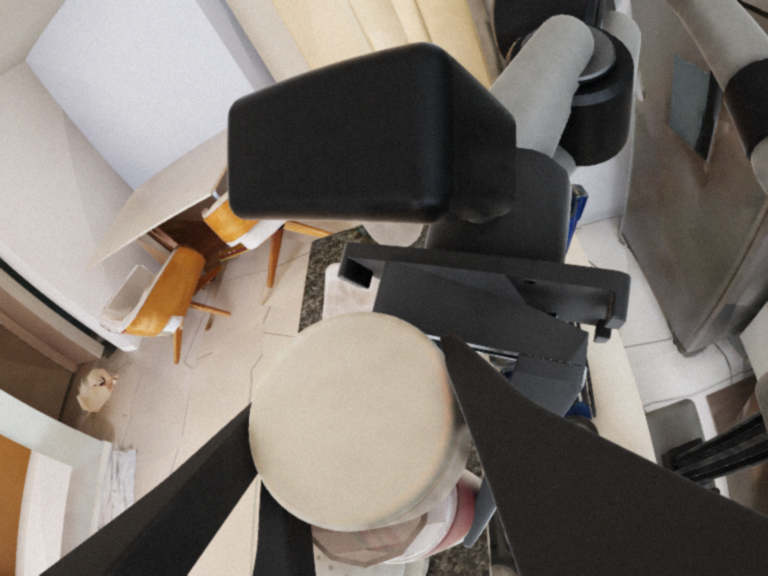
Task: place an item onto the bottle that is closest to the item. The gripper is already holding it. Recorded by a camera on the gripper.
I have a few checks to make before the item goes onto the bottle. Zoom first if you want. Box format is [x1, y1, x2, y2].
[210, 216, 570, 576]
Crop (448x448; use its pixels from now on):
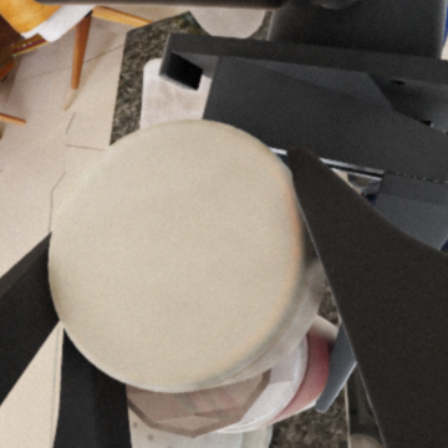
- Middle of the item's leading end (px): [212, 273]
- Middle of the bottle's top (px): [183, 348]
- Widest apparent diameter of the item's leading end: 217 px
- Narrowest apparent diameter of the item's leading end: 205 px
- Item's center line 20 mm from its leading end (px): [166, 249]
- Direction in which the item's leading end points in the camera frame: [0.31, 0.53, 0.79]
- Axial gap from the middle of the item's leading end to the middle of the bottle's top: 4.3 mm
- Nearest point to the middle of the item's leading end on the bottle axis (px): [172, 346]
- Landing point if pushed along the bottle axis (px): [221, 278]
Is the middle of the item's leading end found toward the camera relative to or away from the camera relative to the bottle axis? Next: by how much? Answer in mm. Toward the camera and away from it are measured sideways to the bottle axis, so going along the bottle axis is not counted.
Toward, 2.5 mm
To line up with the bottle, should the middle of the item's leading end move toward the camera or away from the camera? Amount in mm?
Away, 2.5 mm
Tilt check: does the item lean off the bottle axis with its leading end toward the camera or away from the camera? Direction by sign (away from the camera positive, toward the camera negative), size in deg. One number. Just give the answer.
5
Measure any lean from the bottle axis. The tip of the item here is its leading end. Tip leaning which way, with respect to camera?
Away from the camera.
